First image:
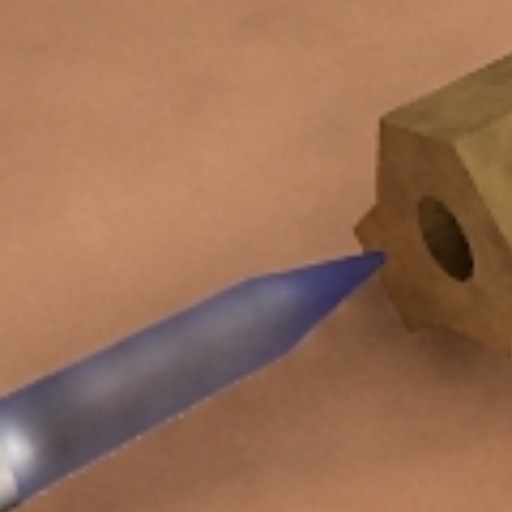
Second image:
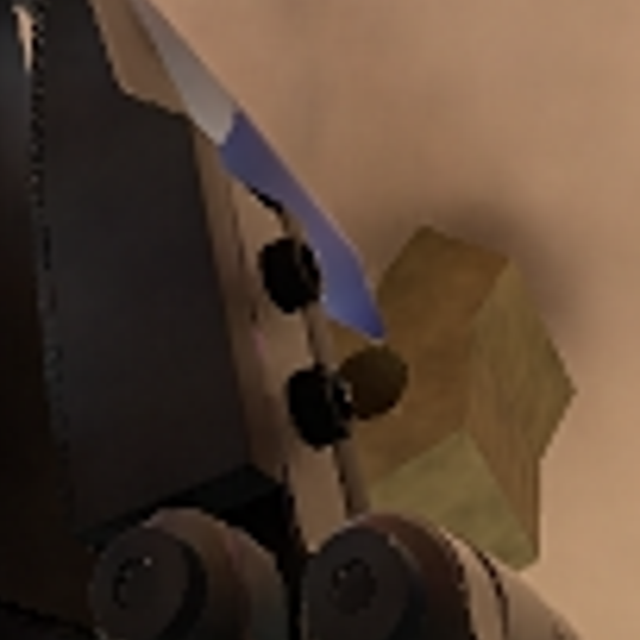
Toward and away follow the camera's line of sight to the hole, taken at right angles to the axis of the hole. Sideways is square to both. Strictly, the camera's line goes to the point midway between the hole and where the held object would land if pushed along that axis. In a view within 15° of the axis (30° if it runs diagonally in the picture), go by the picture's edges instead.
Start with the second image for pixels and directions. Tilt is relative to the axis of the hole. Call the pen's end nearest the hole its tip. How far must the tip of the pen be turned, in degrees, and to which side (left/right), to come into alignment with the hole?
7.2 degrees, left

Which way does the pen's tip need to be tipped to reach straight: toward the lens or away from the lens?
Toward the lens, by 3.4°.

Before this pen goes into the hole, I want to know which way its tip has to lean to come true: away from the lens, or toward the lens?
Toward the lens

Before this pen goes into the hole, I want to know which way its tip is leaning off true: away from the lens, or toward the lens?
Away from the lens

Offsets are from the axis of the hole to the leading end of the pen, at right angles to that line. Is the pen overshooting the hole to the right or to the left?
right

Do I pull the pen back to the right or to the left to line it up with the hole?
left
